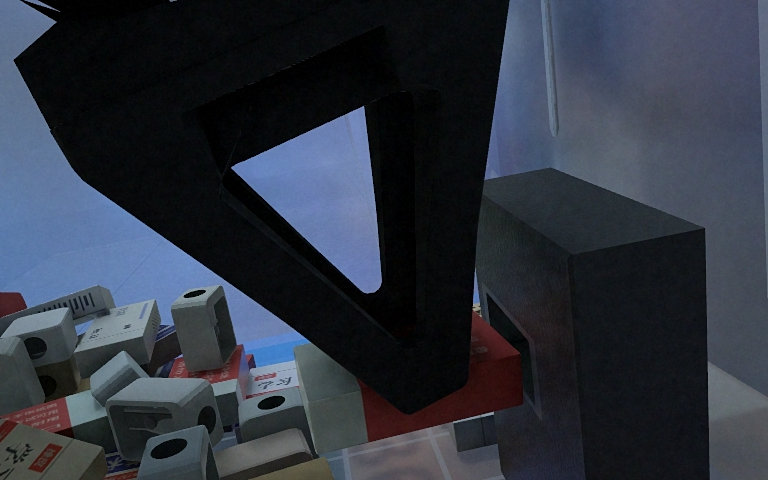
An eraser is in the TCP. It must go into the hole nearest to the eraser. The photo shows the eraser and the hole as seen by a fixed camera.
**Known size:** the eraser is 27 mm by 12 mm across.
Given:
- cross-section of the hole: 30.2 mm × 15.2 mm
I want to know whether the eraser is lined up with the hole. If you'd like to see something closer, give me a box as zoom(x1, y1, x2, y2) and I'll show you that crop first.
zoom(240, 60, 660, 480)
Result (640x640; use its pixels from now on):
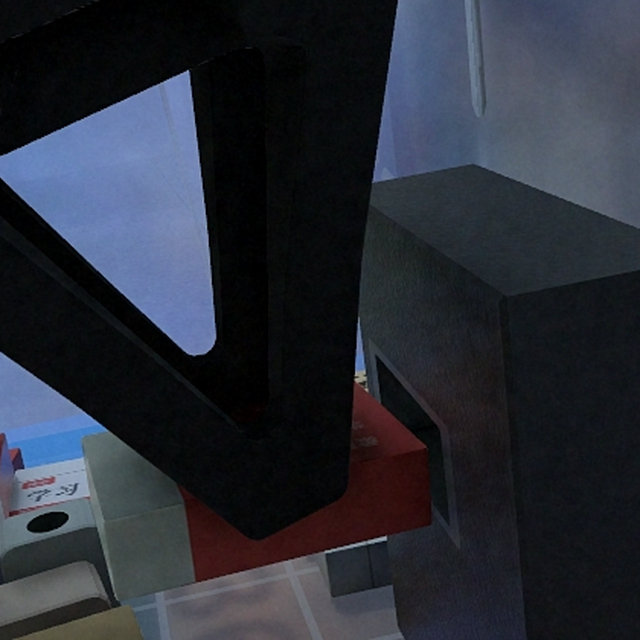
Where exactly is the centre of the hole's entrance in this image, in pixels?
(409, 433)
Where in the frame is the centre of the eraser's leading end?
(391, 446)
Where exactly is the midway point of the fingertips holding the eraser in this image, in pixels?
(271, 476)
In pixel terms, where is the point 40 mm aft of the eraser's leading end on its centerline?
(124, 506)
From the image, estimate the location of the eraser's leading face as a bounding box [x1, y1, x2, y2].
[354, 377, 434, 526]
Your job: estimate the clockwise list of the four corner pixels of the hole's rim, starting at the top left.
(374, 352), (440, 429), (450, 528), (385, 436)
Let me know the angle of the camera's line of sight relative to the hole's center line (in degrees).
76°
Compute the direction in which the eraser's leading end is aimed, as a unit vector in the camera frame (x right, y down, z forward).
[0.96, -0.17, 0.20]
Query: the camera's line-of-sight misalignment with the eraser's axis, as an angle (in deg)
71°
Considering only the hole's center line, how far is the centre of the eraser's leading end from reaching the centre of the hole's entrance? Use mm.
3.6 mm
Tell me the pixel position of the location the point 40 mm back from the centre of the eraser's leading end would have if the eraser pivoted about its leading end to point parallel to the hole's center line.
(124, 503)
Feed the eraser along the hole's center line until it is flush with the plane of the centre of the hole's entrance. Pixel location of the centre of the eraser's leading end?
(414, 441)
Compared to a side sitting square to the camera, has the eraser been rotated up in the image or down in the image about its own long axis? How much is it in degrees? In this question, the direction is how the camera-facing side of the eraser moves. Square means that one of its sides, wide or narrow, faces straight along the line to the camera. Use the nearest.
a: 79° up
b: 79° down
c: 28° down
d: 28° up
c
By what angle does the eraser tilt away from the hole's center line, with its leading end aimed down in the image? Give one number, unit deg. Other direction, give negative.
-1
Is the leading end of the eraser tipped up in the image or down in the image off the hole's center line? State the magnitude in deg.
Up, 1°
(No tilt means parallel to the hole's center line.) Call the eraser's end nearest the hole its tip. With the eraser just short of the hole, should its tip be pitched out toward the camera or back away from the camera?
Out toward the camera
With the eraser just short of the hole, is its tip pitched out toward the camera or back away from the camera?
Back away from the camera
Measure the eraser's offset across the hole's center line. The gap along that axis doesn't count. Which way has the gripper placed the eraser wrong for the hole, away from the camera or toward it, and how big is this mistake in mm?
Toward the camera, 2.0 mm.
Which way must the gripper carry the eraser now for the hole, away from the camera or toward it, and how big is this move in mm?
Away from the camera, 2.0 mm.
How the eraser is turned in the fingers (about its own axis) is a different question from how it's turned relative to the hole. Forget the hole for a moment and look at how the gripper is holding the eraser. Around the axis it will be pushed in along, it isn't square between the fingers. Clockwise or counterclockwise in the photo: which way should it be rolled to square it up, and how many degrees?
counterclockwise, 2 degrees
